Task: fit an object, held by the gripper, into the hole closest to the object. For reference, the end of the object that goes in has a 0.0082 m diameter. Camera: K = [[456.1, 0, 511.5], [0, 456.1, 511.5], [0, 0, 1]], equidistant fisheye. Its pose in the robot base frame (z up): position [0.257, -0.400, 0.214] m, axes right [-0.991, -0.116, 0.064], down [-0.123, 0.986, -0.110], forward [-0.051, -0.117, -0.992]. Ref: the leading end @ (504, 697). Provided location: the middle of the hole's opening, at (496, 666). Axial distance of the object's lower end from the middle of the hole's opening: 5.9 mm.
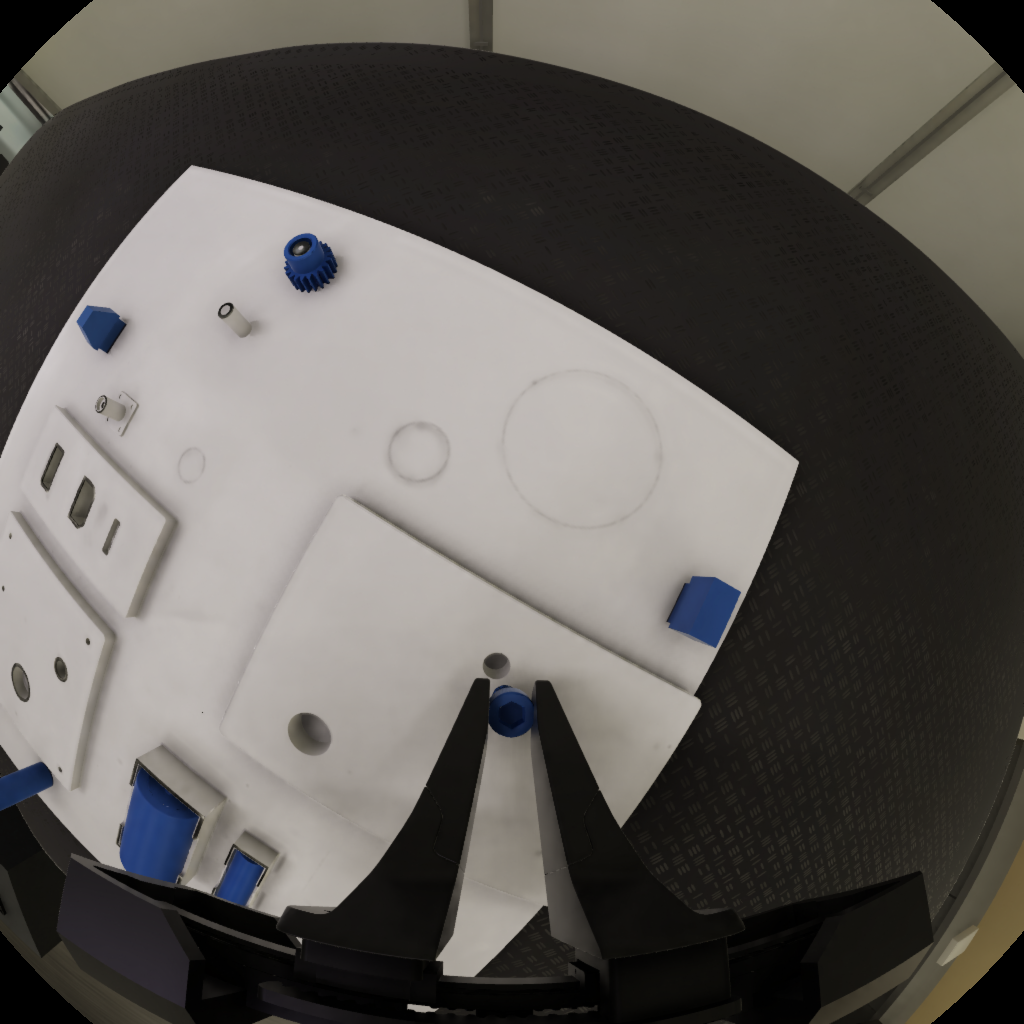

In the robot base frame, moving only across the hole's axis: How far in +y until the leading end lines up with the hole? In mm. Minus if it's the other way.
-8.8
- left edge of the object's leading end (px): (491, 697)
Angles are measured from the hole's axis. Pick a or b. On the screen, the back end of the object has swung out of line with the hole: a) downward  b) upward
b
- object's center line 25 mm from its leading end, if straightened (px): (509, 723)
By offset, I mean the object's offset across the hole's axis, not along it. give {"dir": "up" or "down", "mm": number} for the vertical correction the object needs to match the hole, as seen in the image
{"dir": "up", "mm": 9.1}
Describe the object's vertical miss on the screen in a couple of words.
Too far down
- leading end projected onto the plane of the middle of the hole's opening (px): (503, 692)
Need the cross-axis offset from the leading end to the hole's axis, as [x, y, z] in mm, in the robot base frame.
[3.4, -8.8, 0.0]
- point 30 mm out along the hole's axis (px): (500, 690)
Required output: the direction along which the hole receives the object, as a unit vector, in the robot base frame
[0.00, 0.00, -1.00]
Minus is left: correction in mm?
-2.3 mm
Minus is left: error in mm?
2.3 mm
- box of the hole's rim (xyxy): [483, 653, 510, 678]
